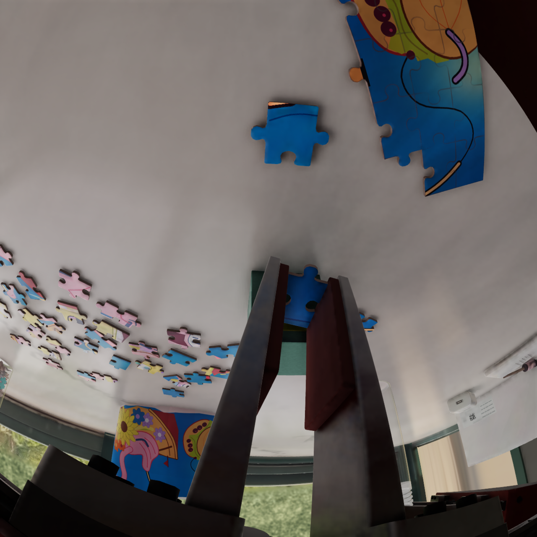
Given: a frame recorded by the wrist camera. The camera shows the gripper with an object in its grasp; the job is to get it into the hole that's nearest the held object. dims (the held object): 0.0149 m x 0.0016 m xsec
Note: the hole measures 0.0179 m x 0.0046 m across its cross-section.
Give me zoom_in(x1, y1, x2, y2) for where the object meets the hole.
zoom_in(210, 240, 340, 370)
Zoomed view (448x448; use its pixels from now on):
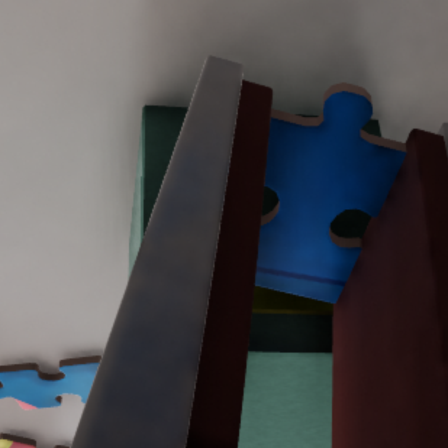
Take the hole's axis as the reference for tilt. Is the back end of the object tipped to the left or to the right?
right
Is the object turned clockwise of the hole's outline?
Yes.
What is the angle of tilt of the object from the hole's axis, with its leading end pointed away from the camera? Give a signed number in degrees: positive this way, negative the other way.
-12
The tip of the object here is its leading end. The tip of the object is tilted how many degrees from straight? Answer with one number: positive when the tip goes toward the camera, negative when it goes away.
+12°
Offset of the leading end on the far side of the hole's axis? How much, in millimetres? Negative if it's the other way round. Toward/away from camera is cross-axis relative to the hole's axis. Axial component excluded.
-2
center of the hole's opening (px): (273, 291)
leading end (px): (274, 285)
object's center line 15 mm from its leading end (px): (320, 174)
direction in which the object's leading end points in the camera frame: [-0.24, 0.81, 0.53]
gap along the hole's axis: 4 mm
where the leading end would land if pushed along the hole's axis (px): (268, 305)
